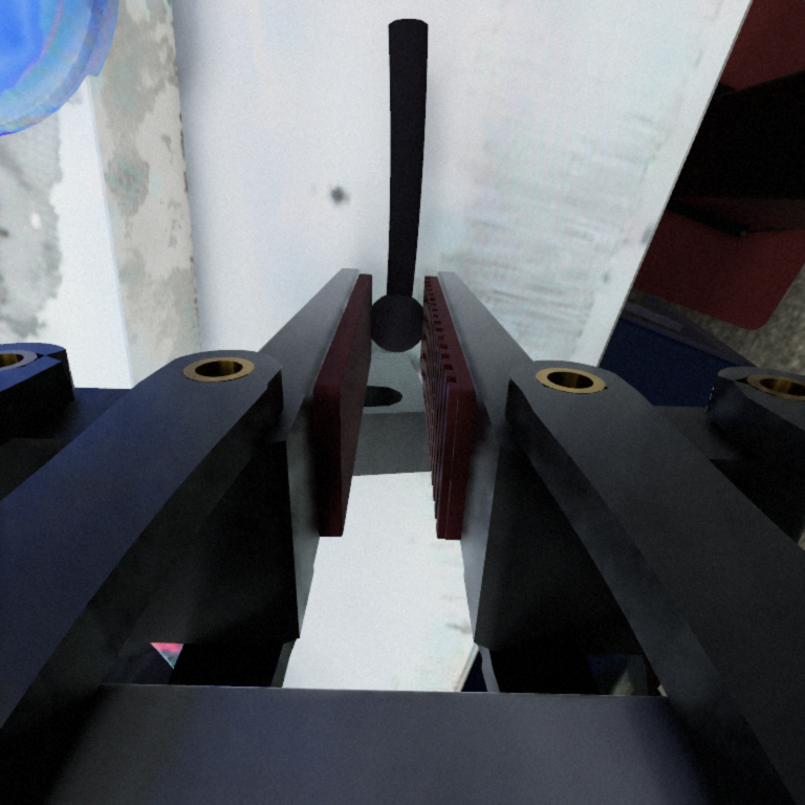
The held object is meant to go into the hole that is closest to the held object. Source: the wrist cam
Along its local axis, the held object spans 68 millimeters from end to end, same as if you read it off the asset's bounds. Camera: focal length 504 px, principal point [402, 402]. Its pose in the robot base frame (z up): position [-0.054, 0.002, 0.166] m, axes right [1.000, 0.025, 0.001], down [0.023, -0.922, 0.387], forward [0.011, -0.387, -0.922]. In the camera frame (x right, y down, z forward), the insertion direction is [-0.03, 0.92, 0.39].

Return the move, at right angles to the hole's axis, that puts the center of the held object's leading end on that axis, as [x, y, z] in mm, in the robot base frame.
[-7.6, 0.0, -5.8]
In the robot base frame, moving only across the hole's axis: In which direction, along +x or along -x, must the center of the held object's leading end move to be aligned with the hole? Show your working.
Move right ≈ -7.4 mm, along [1.00, 0.00, -0.04]
Move to the far side ≈ 6.1 mm, along [-0.04, 0.00, -1.00]
x: -7.4 × 1.0 + 6.1 × -0.04 = -7.6 mm
Final answer: -x
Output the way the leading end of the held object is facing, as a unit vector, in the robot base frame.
[0.00, -1.00, 0.04]
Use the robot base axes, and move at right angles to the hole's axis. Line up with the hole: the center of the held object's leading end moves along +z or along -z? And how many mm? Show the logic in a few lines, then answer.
Move right ≈ -7.4 mm, along [1.00, 0.00, -0.04]
Move to the far side ≈ 6.1 mm, along [-0.04, 0.00, -1.00]
z: -7.4 × -0.04 + 6.1 × -1.0 = -5.8 mm
Final answer: -z, 5.8 mm
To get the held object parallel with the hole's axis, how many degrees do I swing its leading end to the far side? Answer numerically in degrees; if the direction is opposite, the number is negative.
2
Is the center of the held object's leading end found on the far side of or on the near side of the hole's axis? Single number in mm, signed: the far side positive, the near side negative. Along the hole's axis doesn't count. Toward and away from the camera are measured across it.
-6.1
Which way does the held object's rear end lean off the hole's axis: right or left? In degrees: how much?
0 degrees
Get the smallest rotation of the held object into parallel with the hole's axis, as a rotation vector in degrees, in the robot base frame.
[2, 0, 0]
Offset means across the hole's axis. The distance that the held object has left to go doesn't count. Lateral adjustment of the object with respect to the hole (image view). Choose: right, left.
Left
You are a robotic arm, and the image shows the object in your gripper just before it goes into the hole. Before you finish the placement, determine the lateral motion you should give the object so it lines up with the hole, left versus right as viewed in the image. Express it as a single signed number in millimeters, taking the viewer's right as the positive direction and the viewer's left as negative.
-7.4 mm
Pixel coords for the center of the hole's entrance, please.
[367, 395]
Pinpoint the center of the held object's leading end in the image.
[396, 352]
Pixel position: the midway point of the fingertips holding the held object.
[397, 321]
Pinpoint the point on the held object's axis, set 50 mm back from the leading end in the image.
[401, 123]
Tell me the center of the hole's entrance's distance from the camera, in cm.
13.6 cm
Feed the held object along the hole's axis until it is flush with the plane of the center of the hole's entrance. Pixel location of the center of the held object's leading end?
[395, 404]
